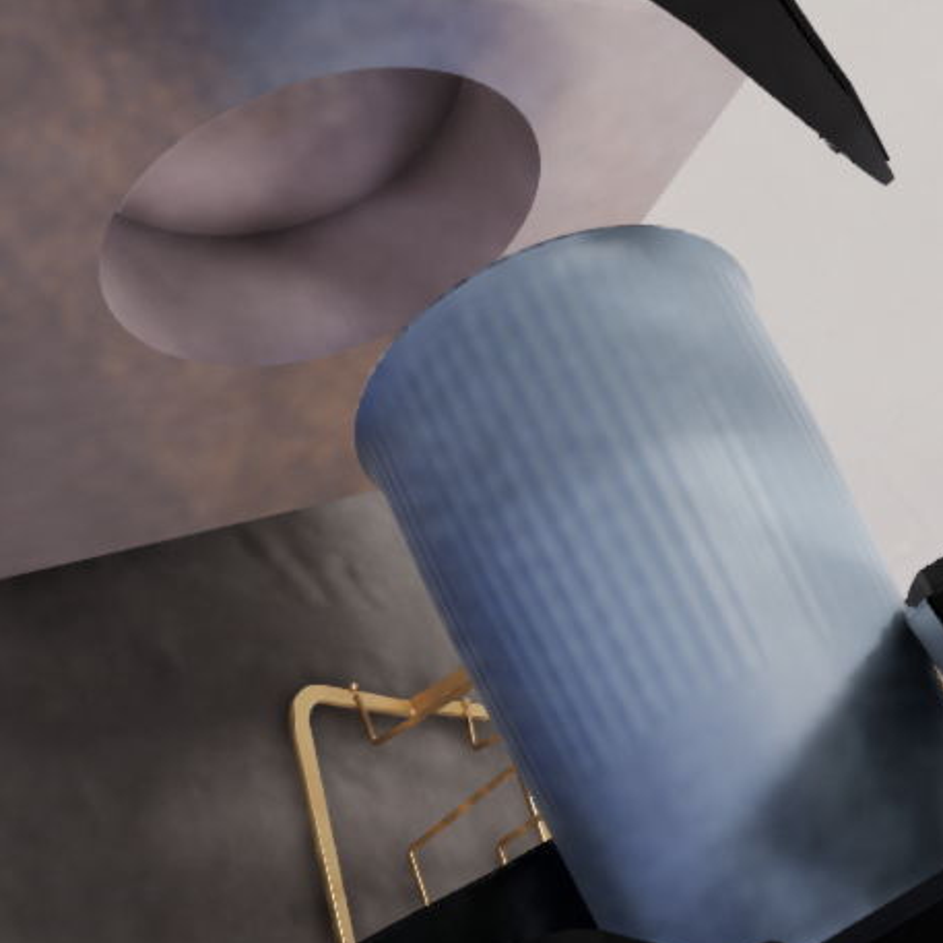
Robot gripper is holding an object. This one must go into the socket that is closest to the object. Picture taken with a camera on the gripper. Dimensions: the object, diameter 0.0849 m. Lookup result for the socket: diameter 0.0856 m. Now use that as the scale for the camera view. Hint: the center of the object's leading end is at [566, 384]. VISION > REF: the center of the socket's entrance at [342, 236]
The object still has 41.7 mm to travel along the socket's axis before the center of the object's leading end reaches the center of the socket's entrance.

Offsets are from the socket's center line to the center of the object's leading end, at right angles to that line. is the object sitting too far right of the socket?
yes

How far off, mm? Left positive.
-25.7 mm

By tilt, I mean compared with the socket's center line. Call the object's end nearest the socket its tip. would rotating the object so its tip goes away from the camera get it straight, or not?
no

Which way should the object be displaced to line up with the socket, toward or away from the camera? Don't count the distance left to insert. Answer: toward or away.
toward

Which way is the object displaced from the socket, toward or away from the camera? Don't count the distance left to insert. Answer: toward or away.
away

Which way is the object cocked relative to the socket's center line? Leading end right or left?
right

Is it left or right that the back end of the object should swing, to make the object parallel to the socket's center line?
right
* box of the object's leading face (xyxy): [352, 222, 751, 511]
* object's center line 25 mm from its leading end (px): [614, 482]
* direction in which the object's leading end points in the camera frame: [-0.42, -0.71, 0.56]
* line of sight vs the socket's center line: 55 degrees
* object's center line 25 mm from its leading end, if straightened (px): [623, 489]
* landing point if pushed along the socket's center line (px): [480, 229]
